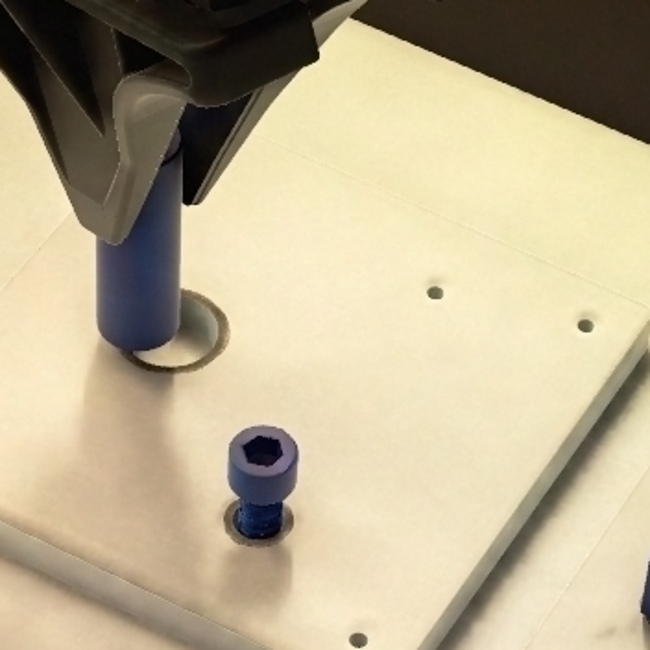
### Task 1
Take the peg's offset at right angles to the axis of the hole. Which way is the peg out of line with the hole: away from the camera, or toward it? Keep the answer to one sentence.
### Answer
It is out of line toward the camera.

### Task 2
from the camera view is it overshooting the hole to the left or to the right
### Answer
to the left

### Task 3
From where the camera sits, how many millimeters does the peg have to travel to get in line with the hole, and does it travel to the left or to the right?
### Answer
6 mm, to the right
